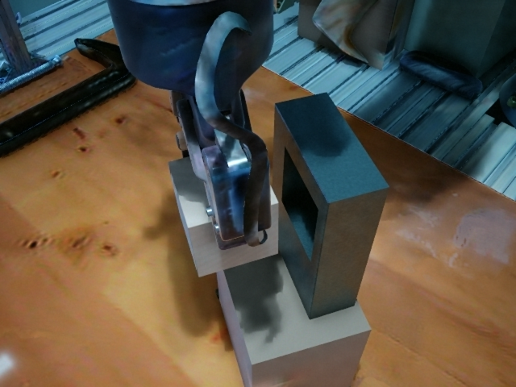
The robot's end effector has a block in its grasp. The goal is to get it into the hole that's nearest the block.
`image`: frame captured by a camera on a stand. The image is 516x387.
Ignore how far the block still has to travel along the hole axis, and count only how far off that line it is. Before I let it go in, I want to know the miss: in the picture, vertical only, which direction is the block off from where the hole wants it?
Up
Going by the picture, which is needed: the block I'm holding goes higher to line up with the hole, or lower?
lower
